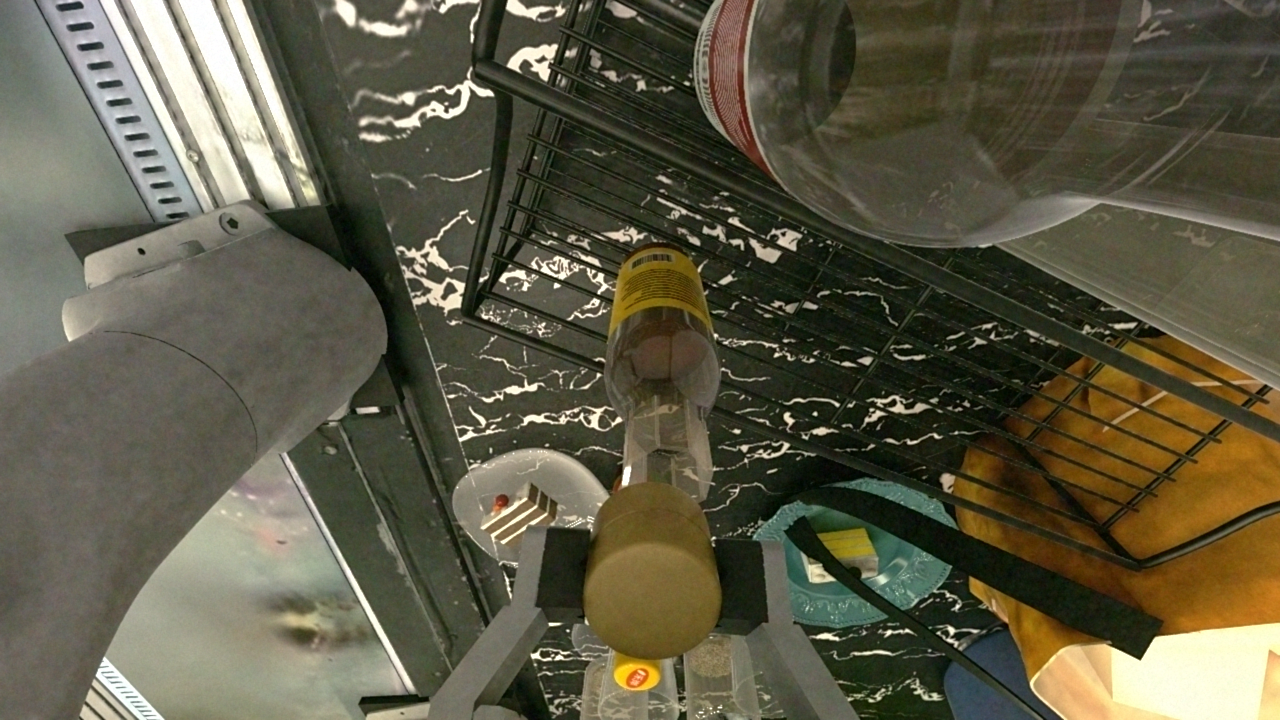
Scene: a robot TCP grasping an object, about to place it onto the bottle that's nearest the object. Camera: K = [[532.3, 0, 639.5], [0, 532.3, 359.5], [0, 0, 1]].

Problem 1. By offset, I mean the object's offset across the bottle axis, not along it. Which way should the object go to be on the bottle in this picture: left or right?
right
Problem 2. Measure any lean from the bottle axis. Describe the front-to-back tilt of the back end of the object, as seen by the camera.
Leaning toward the camera
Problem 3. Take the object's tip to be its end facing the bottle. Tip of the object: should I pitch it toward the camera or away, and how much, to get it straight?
Toward, 14.1°
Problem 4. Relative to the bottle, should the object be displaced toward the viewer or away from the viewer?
Toward the viewer
